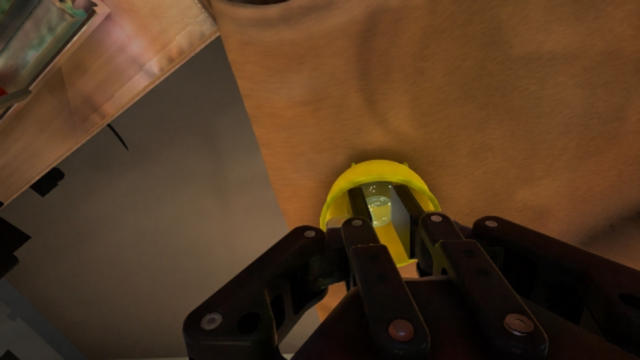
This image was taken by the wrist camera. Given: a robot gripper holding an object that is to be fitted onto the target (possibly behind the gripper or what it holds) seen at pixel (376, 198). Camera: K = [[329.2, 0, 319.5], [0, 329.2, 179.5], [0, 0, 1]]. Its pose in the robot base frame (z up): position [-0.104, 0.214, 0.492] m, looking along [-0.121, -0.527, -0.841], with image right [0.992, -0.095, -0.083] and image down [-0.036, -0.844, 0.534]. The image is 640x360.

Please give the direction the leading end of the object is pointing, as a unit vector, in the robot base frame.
[-0.12, 0.08, -0.99]

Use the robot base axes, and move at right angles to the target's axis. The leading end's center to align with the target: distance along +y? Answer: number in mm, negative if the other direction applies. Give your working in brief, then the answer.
Move right ≈ 1.5 mm, along [1.00, 0.07, 0.00]
Move to the far side ≈ -2.7 mm, along [0.07, -1.00, 0.00]
y: 1.5 × 0.07 + -2.7 × -1.0 = 2.8 mm
Answer: 2.8

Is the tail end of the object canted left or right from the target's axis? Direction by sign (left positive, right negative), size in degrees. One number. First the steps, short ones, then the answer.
Leading end at [374, 208]
10 mm back along its center line: [378, 221]
If it were straight, that would be at [376, 220]
The difference has a component of 2.3 px right
At about 1.98 px/mm, that's 2.3 / 1.98 = 1.2 mm
Its tail end leans asin(1.2 / 10) = 7° that way, so its leading end points left
Answer: -7

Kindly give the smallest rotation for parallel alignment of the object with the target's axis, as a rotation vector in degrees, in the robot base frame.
[-5, -7, 0]

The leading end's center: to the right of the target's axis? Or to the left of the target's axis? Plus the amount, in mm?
1.5 mm left

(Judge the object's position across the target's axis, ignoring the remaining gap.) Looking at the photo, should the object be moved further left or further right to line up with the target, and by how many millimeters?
Further right, 1.5 mm

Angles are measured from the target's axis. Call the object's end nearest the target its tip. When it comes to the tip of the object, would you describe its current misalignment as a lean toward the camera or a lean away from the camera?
Toward

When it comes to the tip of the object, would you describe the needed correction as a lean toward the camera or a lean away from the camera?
Away

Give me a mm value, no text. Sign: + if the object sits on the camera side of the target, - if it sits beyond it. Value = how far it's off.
-2.7

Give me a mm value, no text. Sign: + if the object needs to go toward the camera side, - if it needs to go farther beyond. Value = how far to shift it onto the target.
2.7

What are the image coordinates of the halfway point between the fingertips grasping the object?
[376, 203]

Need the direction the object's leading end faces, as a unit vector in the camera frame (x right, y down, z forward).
[-0.05, -0.59, 0.80]

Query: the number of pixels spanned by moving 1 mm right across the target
1.9

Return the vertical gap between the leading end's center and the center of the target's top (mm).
5.6

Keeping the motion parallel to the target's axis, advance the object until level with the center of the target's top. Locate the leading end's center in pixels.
[374, 202]
